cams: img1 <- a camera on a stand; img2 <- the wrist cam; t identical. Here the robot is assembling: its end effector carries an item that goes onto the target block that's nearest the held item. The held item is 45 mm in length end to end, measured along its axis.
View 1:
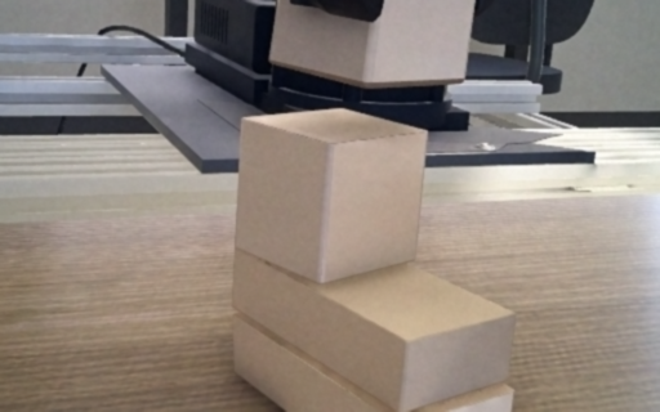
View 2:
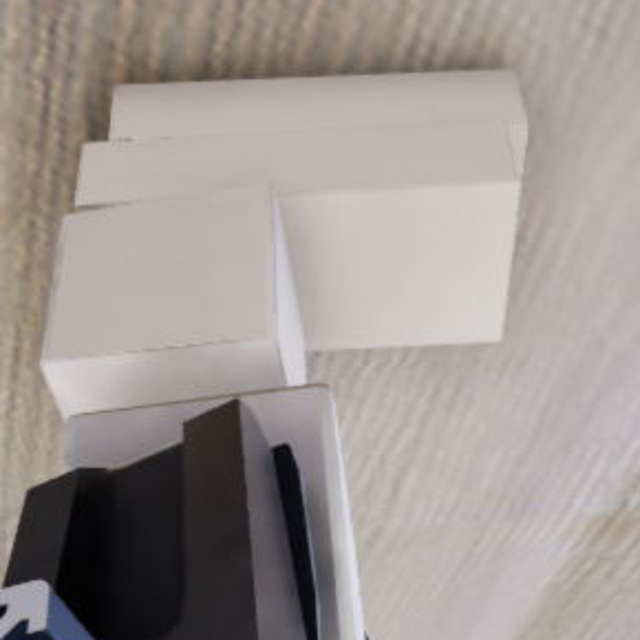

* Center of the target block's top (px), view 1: (336, 124)
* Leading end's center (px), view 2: (217, 484)
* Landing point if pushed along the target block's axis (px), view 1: (361, 127)
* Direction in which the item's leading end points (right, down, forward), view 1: [-0.10, 0.96, 0.28]
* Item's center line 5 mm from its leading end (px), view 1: (368, 50)

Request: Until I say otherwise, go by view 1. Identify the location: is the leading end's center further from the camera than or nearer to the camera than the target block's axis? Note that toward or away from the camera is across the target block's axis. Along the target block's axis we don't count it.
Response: Nearer
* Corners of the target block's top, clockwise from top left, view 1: (239, 117), (342, 107), (432, 130), (328, 144)
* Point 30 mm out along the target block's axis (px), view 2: (174, 632)
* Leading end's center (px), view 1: (366, 74)
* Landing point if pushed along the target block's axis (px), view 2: (218, 413)

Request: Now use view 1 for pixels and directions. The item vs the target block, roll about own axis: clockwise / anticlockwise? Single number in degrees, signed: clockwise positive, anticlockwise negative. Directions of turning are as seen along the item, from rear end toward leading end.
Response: 1

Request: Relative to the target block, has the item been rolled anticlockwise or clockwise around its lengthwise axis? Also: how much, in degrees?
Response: Clockwise, 1 degree
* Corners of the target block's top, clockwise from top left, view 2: (37, 361), (277, 331), (311, 496), (104, 519)
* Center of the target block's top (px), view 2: (183, 433)
